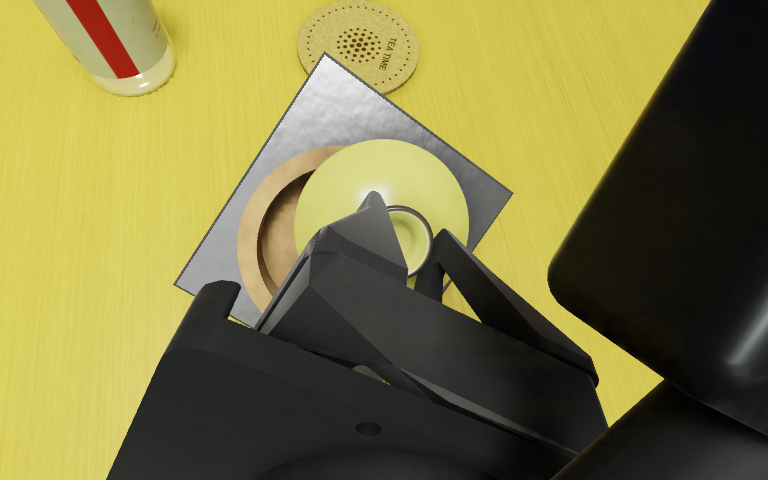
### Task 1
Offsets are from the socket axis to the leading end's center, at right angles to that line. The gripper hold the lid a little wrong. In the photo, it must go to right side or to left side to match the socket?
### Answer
Left side
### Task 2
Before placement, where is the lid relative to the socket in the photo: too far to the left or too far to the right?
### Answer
It's too far to the right.
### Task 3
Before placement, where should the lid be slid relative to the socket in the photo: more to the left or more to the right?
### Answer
It should be slid more to the left.
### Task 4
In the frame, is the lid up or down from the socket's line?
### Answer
It's up from the line in the frame.
